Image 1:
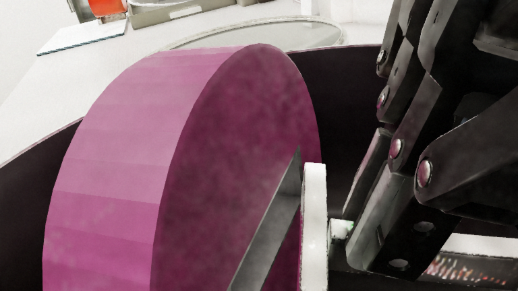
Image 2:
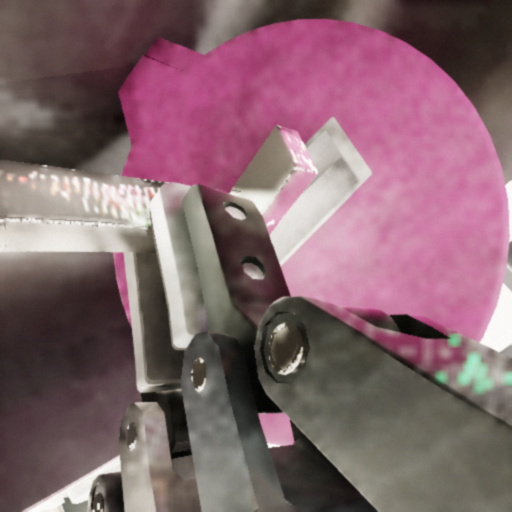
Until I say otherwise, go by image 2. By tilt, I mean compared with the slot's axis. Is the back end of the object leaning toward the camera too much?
No
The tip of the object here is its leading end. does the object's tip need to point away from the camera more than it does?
yes
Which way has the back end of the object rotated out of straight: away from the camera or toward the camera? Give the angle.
Away from the camera, 20.6°
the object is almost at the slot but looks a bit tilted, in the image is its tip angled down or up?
its tip is angled up.
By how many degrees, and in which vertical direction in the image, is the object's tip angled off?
1.7° up
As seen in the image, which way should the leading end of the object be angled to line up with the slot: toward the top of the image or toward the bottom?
bottom
